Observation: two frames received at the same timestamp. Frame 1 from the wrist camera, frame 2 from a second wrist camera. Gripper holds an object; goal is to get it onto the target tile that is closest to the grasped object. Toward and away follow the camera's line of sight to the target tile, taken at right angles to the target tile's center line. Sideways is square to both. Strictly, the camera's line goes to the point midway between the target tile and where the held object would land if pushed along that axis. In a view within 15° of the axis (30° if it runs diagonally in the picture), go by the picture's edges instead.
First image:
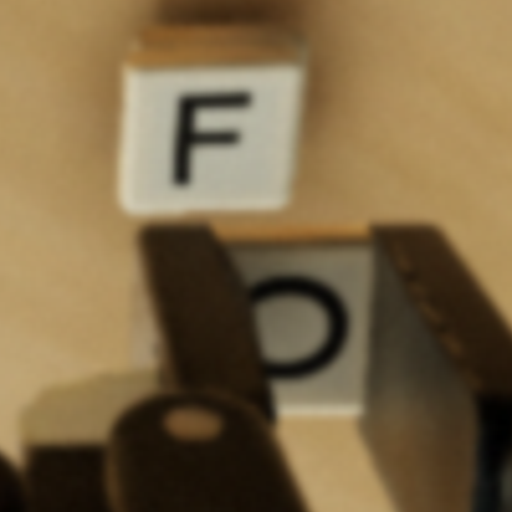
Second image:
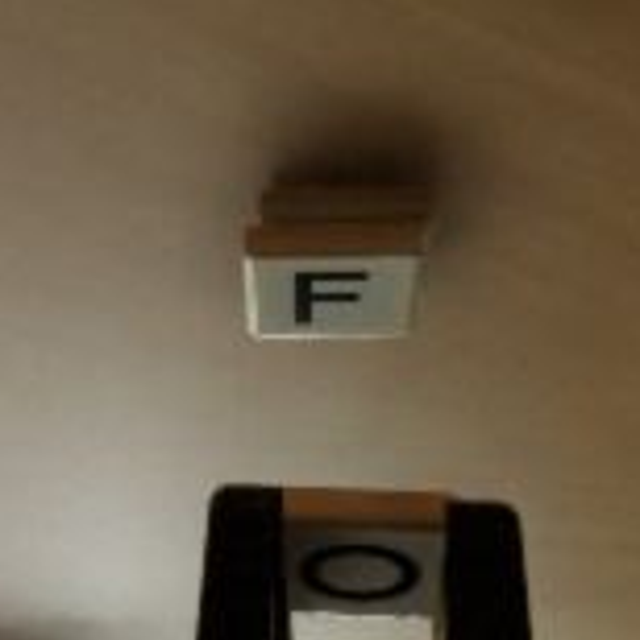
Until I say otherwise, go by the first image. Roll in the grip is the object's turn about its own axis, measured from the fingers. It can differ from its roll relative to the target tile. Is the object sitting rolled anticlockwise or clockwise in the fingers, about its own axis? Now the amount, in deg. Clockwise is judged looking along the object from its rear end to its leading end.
0 degrees
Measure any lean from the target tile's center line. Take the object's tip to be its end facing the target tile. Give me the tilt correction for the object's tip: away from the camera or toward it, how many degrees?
Toward the camera, 11°
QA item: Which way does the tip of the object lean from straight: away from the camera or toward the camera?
The tip leans 11° away from the camera.
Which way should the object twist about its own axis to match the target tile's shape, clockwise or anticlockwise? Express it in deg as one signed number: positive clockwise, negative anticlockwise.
0
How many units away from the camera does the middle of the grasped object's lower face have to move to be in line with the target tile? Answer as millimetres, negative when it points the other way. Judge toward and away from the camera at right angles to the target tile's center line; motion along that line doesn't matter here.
-5.4
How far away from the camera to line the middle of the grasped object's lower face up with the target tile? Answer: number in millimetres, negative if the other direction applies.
-5.4
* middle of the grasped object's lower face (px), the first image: (278, 310)
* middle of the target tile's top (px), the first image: (212, 139)
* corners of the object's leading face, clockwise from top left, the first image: (185, 220), (383, 219), (368, 396), (177, 398)
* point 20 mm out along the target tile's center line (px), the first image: (253, 242)
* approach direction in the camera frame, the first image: [-0.08, -0.49, 0.87]
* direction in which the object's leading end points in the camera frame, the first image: [-0.02, -0.33, 0.94]
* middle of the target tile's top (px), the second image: (332, 298)
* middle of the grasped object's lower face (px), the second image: (360, 536)
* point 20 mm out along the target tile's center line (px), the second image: (339, 475)
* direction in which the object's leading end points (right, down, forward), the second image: [0.06, -0.67, 0.74]
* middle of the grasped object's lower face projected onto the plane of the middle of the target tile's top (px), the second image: (349, 320)
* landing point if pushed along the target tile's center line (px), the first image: (227, 179)
